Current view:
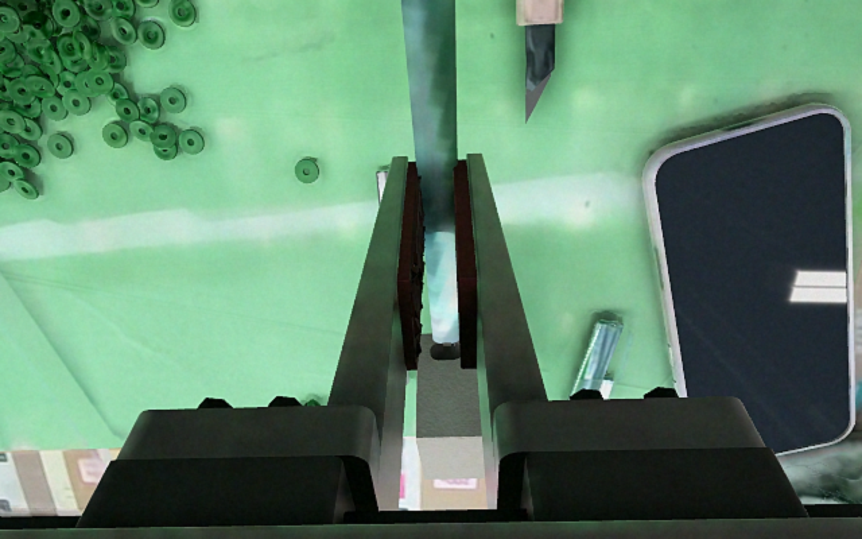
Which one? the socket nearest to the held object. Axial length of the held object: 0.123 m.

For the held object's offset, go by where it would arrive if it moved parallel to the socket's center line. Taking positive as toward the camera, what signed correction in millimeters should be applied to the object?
-2.7 mm
